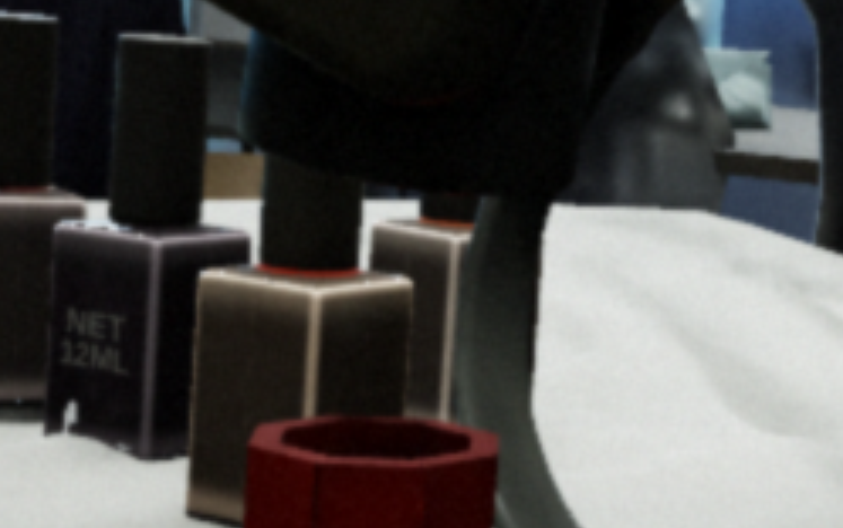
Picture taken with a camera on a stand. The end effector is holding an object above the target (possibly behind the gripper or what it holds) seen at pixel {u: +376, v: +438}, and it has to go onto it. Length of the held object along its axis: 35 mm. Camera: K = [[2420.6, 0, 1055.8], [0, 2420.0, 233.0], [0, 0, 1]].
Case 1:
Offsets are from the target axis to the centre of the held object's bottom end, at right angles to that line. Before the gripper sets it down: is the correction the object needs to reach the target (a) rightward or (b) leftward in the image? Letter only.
b

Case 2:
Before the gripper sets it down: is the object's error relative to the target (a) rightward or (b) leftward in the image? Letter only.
a

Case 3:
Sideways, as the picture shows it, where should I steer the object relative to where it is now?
Further left

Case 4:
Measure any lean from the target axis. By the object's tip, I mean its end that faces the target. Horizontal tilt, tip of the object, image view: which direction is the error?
Left

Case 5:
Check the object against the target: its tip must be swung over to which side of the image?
Right

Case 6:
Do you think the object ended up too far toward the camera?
No

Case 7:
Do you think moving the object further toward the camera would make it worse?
No

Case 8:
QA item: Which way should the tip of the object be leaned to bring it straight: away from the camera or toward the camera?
The tip should be leaned 6° toward the camera.

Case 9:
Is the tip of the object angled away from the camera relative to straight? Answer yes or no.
yes

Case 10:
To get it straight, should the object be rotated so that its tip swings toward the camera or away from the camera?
Toward the camera
